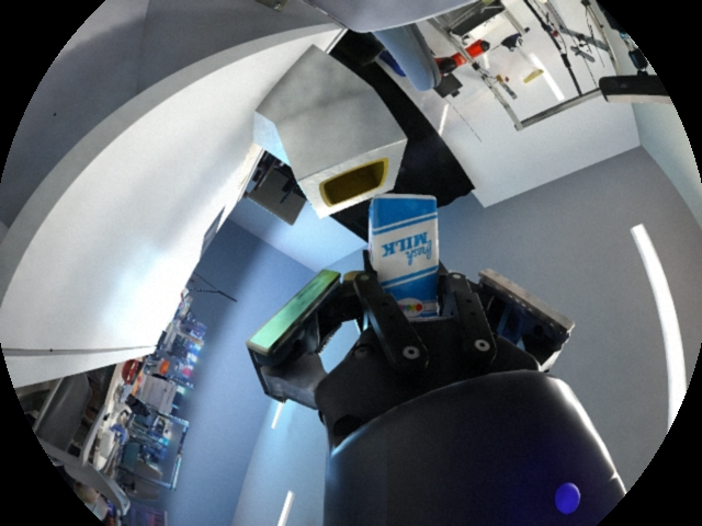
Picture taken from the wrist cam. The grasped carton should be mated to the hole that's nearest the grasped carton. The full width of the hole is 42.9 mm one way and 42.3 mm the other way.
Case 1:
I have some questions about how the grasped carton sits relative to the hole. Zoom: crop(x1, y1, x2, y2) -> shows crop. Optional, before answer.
crop(240, 110, 490, 360)
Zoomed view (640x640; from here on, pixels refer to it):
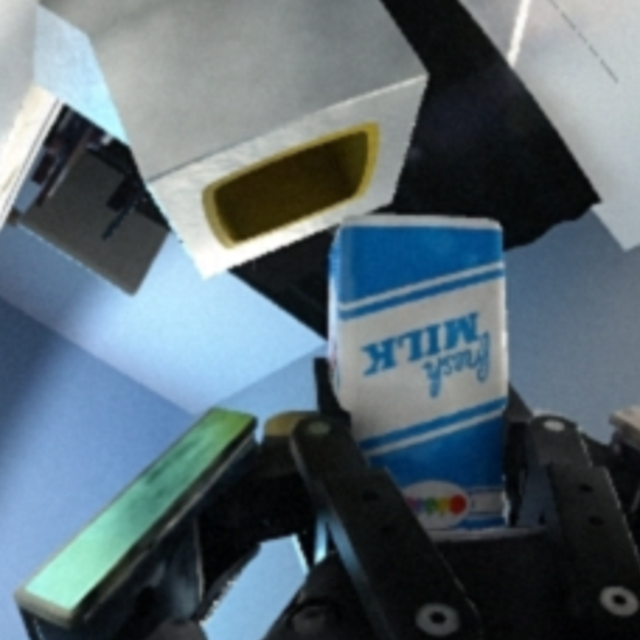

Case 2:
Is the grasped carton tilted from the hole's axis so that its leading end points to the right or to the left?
right

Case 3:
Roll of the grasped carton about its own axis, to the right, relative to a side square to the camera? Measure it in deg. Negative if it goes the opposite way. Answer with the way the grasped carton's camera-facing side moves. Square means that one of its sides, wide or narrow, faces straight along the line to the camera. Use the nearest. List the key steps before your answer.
Across its leading end, its midline runs from [334, 234] to [478, 237]
Square to the camera, that would run from [334, 237] to [481, 234]
So it's rolled about 11° to the right
So: 11
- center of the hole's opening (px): [293, 191]
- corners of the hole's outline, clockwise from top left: [206, 188], [373, 124], [361, 195], [229, 248]
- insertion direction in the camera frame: [-0.39, -0.91, 0.11]
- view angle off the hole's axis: 67°
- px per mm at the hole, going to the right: 3.8
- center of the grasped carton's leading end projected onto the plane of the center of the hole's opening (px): [370, 162]
